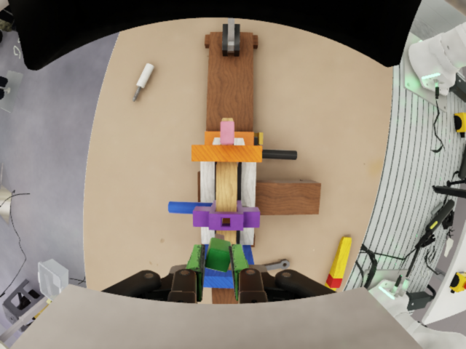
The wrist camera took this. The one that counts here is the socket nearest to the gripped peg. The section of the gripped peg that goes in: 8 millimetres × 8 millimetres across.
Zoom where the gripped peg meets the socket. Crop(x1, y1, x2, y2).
crop(170, 180, 270, 280)
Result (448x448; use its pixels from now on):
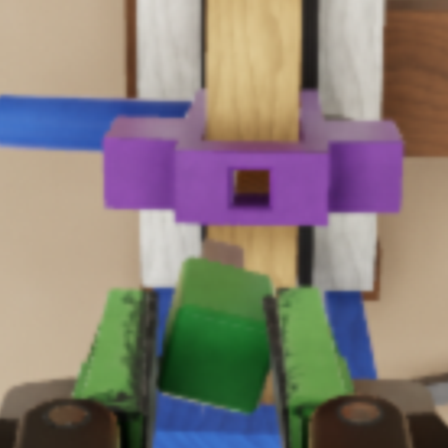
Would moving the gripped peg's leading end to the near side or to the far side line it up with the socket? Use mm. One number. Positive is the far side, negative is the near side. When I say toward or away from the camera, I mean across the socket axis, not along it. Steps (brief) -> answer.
Leading end at [219, 253], socket at [251, 188]
Gap along the axis ≈ 32.4 mm
Pushed straight in, it lands at [227, 201]
Its miss has a component of 15.0 px to the far side
Scale that way ≈ 4.11 px/mm
Offset = 15.0 / 4.11 = 3.6 mm
So: -3.6
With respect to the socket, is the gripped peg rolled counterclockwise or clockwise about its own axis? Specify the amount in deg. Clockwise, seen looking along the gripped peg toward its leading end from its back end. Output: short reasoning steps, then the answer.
Across its leading end, its midline runs from [204, 249] to [233, 256]
Matched to the socket, that would run from [204, 253] to [234, 253]
So it's rolled about 15° clockwise
So: 15° clockwise
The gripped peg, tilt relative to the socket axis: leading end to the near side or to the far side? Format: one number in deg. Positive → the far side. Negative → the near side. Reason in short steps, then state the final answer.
Leading end at [219, 253]
50 mm back along its center line: [218, 358]
If it were straight, that would be at [200, 374]
The difference has a component of 17.8 px to the near side
At about 5.7 px/mm, that's 17.8 / 5.7 = 3.1 mm
Its back end leans asin(3.1 / 50) = 4° that way, so its leading end points to the far side
So: 4
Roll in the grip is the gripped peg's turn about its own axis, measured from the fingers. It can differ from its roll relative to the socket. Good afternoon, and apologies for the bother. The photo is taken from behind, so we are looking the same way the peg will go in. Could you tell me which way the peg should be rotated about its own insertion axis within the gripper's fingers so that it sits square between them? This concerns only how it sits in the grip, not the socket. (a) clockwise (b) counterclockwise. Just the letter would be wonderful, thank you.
b
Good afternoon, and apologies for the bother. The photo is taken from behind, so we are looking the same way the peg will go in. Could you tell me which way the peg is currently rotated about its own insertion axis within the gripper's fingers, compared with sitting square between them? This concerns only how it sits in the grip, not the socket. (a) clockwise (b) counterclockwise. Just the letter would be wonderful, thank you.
a
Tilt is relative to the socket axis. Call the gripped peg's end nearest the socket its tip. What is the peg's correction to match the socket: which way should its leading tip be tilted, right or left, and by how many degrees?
Right, 3 degrees
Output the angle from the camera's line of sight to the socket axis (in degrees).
18
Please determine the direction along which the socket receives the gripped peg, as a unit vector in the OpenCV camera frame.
[0.00, -0.10, 1.00]
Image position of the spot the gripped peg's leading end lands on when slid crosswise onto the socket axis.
[246, 239]
